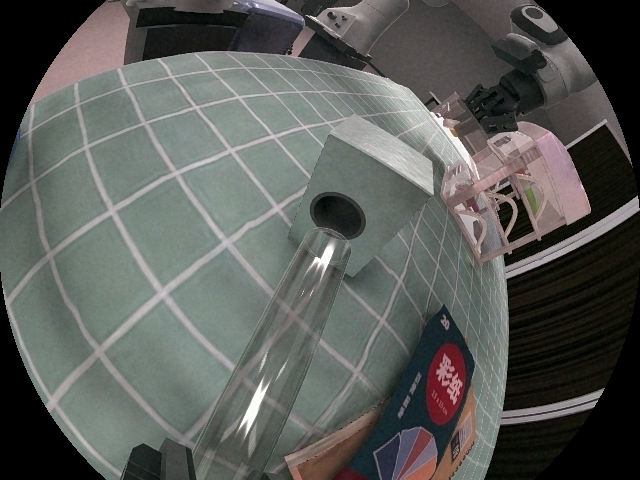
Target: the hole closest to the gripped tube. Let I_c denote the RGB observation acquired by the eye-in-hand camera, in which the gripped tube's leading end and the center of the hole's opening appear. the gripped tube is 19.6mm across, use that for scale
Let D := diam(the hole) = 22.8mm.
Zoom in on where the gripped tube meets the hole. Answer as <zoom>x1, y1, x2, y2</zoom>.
<zoom>160, 120, 470, 430</zoom>
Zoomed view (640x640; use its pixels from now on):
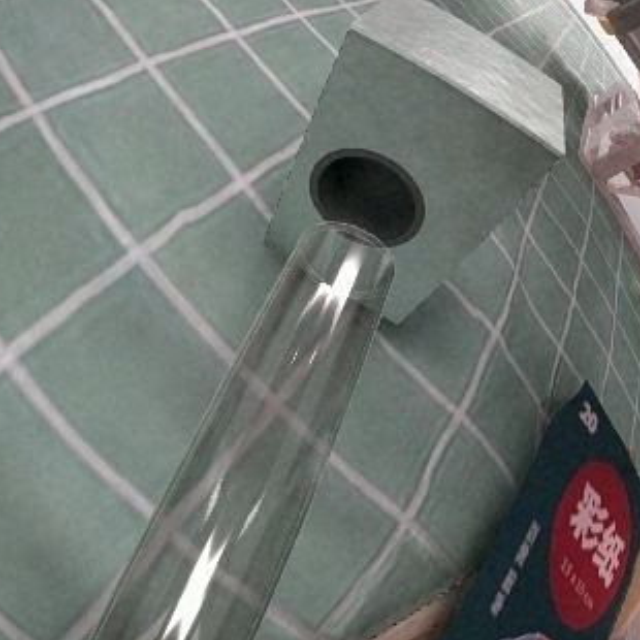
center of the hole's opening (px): (365, 201)
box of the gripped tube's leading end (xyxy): [297, 220, 397, 295]
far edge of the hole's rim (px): (348, 232)
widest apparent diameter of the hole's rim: 105 px
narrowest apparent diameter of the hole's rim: 76 px
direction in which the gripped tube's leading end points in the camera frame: [0.33, -0.69, 0.65]
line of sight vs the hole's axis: 43°
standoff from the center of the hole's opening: 18.5 mm
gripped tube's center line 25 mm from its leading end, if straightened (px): (286, 369)
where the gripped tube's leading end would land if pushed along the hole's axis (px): (378, 201)
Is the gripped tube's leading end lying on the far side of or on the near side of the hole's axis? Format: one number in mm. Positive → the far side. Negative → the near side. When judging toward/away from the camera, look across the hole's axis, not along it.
-1.9
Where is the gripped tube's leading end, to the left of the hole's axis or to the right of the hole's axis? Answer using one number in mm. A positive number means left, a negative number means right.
-2.5
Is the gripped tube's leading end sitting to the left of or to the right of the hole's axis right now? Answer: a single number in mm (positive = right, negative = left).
2.5
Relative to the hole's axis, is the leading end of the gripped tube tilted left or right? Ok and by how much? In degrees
4° left
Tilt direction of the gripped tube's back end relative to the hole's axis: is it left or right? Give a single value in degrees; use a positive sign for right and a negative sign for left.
4
